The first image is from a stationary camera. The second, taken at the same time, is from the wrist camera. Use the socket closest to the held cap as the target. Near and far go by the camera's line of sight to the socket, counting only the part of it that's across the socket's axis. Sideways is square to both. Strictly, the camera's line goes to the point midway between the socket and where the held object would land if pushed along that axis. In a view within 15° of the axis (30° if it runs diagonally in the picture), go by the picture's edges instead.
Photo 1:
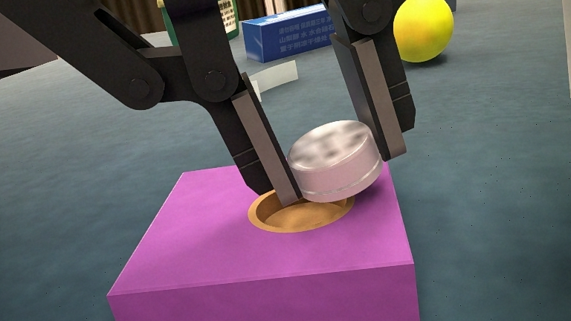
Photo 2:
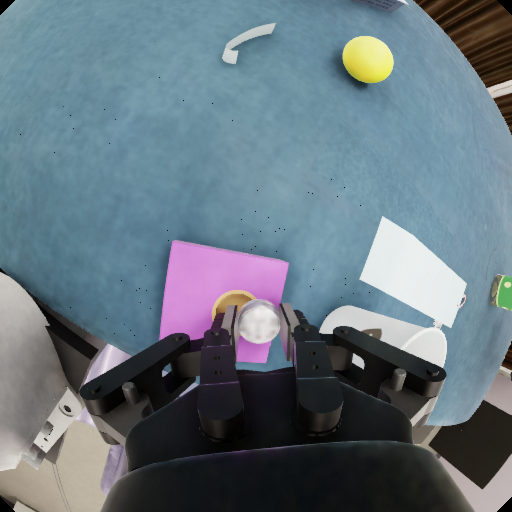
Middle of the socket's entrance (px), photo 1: [300, 203]
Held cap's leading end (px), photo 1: [339, 174]
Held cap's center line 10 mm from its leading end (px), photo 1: [329, 148]
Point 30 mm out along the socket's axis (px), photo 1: [284, 115]
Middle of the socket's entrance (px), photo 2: [236, 313]
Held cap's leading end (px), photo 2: [258, 318]
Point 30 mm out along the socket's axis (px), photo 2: [245, 331]
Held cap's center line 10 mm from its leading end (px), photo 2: [259, 324]
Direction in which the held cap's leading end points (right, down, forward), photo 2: [-0.03, -0.20, 0.98]
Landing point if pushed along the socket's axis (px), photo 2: [256, 314]
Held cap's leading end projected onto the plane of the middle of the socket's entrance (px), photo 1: [343, 196]
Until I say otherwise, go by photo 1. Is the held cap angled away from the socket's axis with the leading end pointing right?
Yes
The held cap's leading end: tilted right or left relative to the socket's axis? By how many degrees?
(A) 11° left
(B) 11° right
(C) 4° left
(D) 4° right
B
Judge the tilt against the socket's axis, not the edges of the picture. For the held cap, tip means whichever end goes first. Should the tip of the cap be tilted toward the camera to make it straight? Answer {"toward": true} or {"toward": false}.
{"toward": true}
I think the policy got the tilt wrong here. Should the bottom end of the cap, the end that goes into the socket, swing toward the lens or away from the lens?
toward
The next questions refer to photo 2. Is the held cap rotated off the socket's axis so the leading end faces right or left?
Right
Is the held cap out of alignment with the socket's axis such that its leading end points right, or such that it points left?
Right
